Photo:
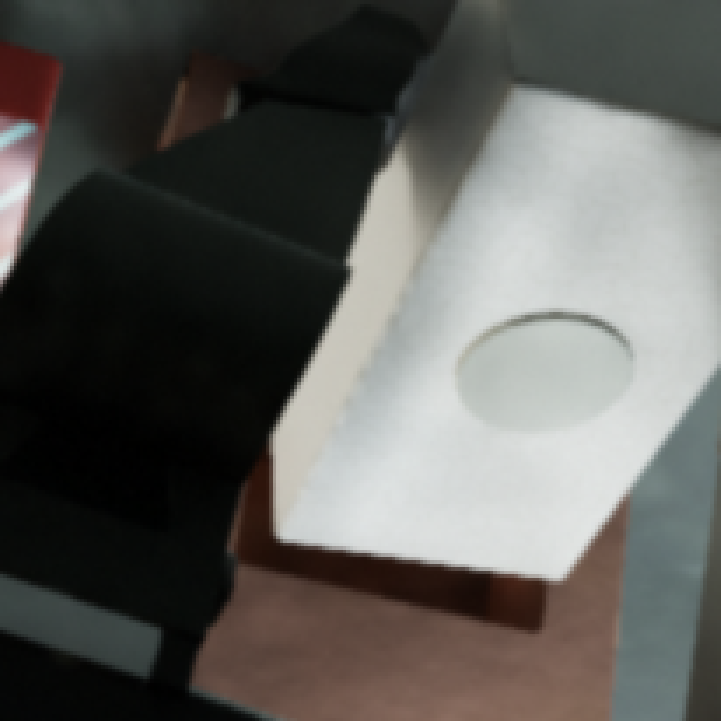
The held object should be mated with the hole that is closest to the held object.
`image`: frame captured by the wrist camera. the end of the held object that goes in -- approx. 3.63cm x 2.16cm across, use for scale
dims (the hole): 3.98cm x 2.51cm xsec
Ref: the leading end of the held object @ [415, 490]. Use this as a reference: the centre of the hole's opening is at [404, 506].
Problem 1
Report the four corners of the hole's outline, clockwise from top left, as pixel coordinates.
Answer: [267, 377], [561, 455], [542, 635], [232, 561]
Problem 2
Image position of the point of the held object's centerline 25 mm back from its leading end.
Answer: [492, 360]
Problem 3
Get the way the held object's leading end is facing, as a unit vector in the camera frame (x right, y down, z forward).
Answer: [-0.37, 0.61, 0.70]
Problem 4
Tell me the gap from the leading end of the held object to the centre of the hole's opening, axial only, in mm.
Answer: 9.1
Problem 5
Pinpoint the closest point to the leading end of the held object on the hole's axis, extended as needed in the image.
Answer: [426, 478]
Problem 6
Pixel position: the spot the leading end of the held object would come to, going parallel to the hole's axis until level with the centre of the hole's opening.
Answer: [393, 517]
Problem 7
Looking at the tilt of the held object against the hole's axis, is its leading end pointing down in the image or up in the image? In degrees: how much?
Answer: 14 degrees down
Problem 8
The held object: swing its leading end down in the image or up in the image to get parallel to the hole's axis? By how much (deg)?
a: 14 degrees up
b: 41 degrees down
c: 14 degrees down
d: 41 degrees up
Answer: a
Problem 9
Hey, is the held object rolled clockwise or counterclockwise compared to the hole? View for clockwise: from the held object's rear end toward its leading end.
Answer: counterclockwise
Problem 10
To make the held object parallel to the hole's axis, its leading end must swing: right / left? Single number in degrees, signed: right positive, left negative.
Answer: 3
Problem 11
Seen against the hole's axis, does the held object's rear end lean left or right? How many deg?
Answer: 3 degrees right
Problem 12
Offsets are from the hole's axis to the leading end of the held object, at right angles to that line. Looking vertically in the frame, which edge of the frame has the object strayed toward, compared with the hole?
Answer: The bottom edge
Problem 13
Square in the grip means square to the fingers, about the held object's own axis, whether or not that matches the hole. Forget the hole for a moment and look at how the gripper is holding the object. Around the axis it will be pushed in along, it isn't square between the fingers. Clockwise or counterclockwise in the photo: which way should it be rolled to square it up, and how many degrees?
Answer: clockwise, 13 degrees
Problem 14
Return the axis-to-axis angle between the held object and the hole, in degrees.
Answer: 15
